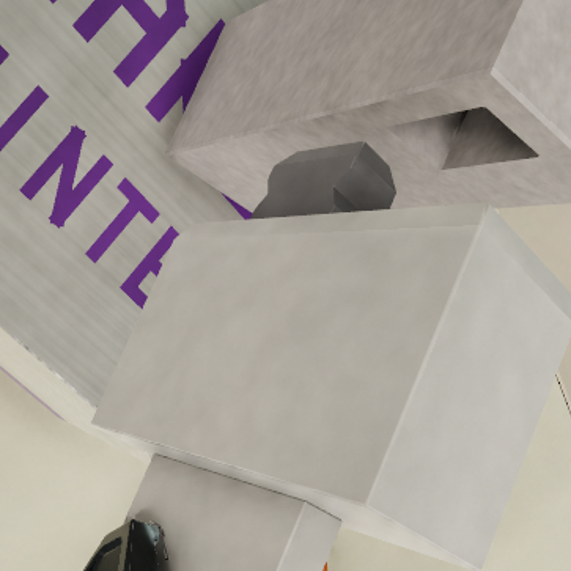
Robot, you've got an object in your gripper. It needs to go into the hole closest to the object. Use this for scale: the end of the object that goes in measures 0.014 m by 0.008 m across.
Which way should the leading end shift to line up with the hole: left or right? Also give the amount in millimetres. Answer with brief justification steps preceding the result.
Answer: Leading end at [342, 157], hole at [459, 141]
Gap along the axis ≈ 6.9 mm
Pushed straight in, it lands at [366, 105]
Its miss has a component of 99.8 px left
Scale that way ≈ 8.48 px/mm
Offset = 99.8 / 8.48 = 11.8 mm
Answer: right, 11.8 mm
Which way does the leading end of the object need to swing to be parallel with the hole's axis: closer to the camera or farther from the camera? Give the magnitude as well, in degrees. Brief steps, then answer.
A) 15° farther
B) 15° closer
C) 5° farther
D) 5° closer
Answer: If it were straight, the object would be seen about 68° from end-on
It's seen about 63° from end-on
Its tail end leans 68 - 63 = 5° closer to the camera, so its leading end points farther from the camera
Answer: D
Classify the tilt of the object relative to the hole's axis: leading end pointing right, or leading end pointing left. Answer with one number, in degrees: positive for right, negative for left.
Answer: -1
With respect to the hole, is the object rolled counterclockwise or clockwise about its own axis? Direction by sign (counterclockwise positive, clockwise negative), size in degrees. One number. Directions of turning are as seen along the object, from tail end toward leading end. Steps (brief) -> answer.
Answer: Across its leading end, its midline runs from [326, 141] to [358, 173]
Matched to the hole, that would run from [323, 142] to [361, 172]
So it's rolled about 8° clockwise
Answer: -8
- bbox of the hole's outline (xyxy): [385, 106, 541, 170]
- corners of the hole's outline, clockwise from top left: [385, 127], [484, 106], [541, 156], [439, 170]
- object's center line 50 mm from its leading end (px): [174, 545]
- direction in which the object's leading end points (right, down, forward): [0.40, -0.91, 0.12]
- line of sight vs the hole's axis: 65°
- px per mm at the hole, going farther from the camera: 4.0
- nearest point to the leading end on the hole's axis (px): [435, 194]
